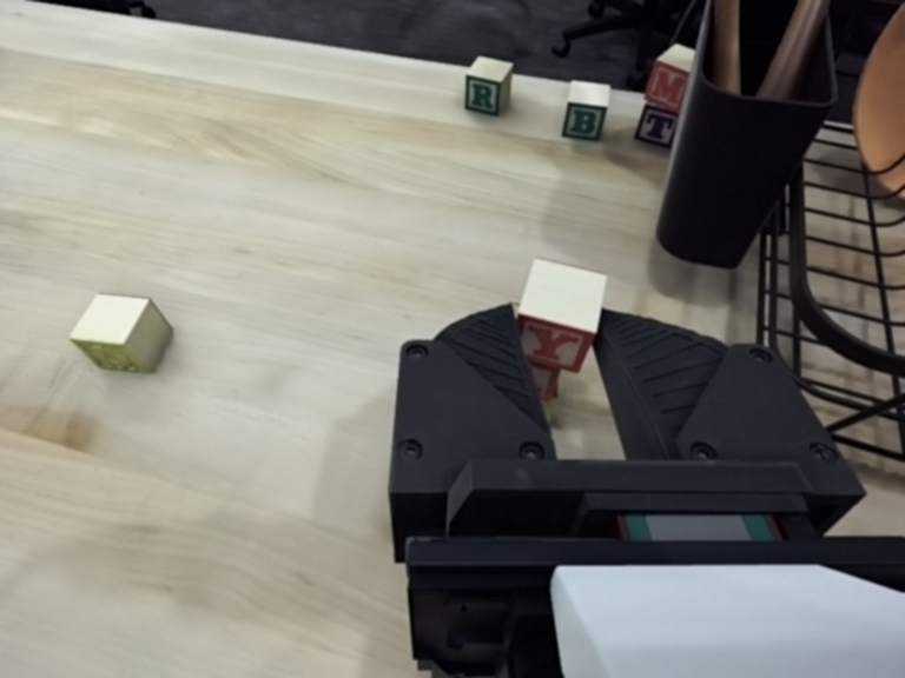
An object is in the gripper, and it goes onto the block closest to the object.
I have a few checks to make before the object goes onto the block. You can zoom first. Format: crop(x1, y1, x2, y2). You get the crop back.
crop(470, 240, 660, 430)
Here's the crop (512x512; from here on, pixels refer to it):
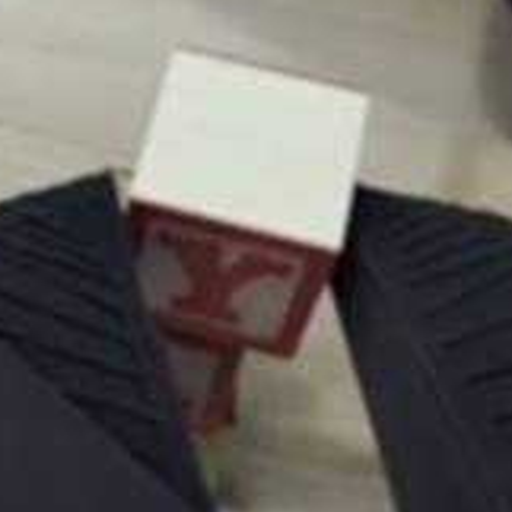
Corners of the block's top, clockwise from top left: x=99, y=163, x=273, y=200, x=246, y=350, x=60, y=308
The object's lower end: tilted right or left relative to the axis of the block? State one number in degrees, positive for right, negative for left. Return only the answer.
-1.3
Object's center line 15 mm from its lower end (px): x=234, y=202
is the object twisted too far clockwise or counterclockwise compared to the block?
clockwise
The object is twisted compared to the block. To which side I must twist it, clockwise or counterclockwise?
Counterclockwise
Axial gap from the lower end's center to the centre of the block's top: 4.2 mm
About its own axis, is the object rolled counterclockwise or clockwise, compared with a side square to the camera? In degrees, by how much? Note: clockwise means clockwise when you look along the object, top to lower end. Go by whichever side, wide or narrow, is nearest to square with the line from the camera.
Counterclockwise, 2.7°
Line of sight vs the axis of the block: 36.3°
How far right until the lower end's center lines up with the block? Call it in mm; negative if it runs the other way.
-7.4
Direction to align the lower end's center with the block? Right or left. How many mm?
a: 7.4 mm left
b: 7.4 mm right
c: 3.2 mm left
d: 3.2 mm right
a
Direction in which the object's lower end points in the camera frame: [-0.02, 0.56, 0.83]
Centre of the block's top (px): x=169, y=253
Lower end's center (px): x=216, y=259
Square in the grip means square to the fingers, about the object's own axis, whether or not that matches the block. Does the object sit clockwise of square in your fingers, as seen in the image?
Yes
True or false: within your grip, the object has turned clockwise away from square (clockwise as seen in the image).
True
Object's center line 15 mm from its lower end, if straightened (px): x=232, y=201
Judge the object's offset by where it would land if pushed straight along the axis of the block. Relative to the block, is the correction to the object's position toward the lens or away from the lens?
Away from the lens
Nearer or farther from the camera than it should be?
nearer
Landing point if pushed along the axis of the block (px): x=212, y=274
